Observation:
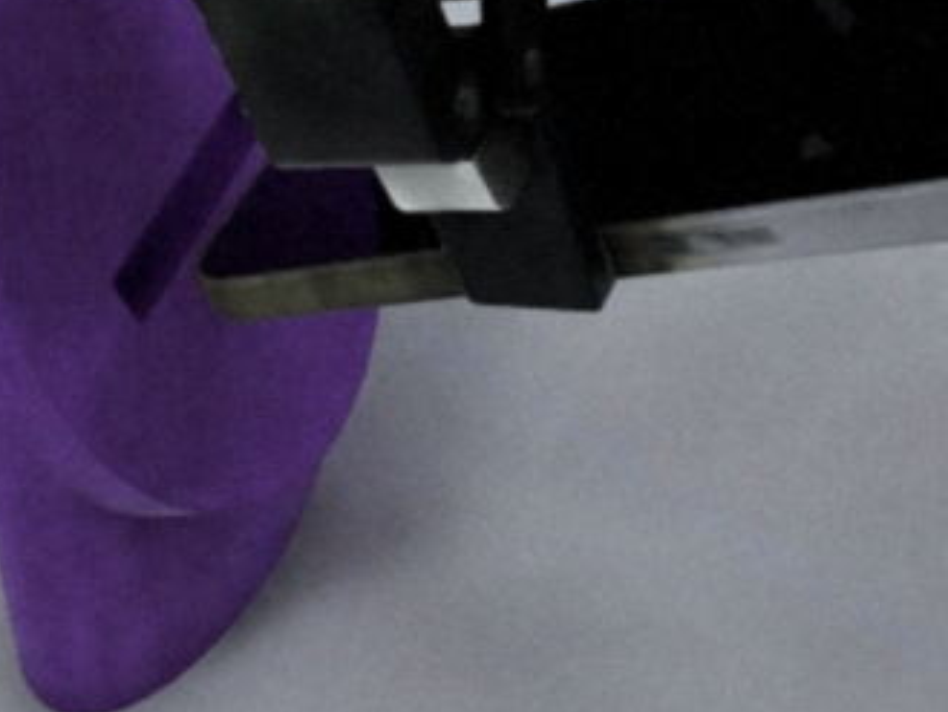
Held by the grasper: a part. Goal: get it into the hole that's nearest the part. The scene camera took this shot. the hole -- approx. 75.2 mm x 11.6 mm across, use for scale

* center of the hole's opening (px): [204, 180]
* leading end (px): [271, 185]
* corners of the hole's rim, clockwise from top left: [261, 49], [286, 92], [141, 327], [111, 281]
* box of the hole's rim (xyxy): [111, 49, 286, 327]
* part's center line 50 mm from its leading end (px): [496, 143]
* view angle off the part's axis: 51°
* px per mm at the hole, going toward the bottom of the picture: 5.0
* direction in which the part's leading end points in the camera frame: [-0.67, 0.15, 0.73]
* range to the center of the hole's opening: 37.1 cm

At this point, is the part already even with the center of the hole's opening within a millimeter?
no
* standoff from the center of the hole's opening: 21.9 mm
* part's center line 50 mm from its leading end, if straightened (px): [509, 142]
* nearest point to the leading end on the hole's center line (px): [294, 163]
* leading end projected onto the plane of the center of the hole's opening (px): [181, 201]

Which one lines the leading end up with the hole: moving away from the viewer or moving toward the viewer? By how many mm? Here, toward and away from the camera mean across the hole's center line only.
away, 8.9 mm

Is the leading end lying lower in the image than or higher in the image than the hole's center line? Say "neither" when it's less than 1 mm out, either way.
lower

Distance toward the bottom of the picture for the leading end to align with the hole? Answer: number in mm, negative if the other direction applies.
-3.3

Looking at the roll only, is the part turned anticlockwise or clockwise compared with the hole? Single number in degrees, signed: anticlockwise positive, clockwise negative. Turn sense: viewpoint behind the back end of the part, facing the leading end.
-2

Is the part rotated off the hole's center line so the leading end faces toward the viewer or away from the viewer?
away

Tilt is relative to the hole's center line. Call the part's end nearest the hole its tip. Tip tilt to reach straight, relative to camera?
5° toward the camera.
